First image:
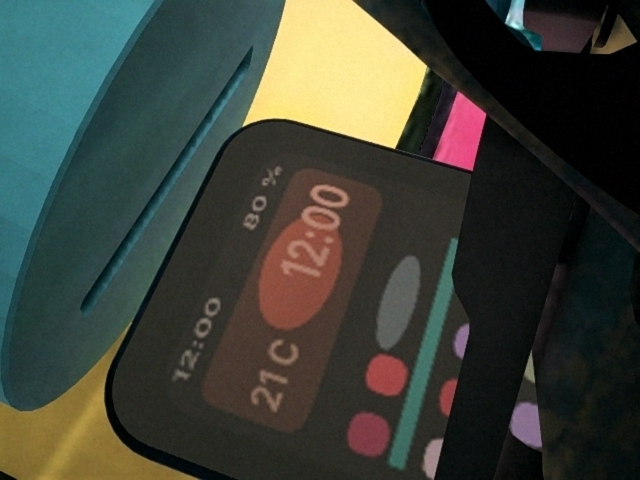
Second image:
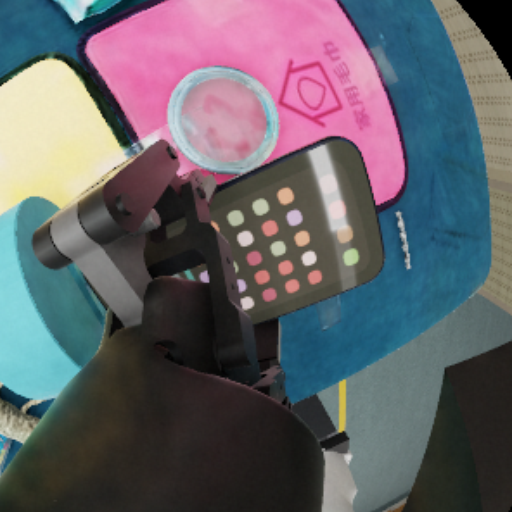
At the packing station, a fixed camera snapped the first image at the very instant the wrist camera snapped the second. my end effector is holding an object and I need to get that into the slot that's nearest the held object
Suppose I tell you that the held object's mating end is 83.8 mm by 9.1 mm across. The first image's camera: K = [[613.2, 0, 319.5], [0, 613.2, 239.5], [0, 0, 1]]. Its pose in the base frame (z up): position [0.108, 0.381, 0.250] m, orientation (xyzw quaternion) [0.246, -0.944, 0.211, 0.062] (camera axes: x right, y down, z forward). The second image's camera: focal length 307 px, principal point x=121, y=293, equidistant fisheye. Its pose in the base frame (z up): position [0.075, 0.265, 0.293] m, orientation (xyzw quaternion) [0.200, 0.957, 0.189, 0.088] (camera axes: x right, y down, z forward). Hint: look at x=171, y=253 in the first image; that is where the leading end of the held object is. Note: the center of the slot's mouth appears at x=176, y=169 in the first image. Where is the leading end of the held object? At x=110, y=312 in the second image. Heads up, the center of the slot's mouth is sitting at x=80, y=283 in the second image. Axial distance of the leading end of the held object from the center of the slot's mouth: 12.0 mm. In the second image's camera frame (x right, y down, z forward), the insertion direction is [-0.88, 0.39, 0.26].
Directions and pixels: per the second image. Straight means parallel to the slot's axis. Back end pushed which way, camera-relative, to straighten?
Away from the camera.
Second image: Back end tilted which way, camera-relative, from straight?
Toward the camera.
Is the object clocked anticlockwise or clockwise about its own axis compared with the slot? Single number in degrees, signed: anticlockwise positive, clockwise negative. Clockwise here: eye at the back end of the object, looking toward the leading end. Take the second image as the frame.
1
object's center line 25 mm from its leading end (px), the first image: x=274, y=286
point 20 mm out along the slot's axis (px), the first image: x=246, y=204
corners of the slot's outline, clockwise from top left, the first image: x=254, y=41, x=249, y=67, x=85, y=319, x=78, y=306
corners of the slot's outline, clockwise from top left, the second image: x=45, y=229, x=50, y=225, x=111, y=329, x=109, y=338
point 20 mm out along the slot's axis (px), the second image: x=106, y=271
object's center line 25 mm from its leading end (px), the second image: x=142, y=299
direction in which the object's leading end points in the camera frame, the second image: [-0.80, 0.35, 0.49]
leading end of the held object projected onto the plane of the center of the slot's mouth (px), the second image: x=95, y=319
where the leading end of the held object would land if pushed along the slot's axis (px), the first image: x=124, y=229
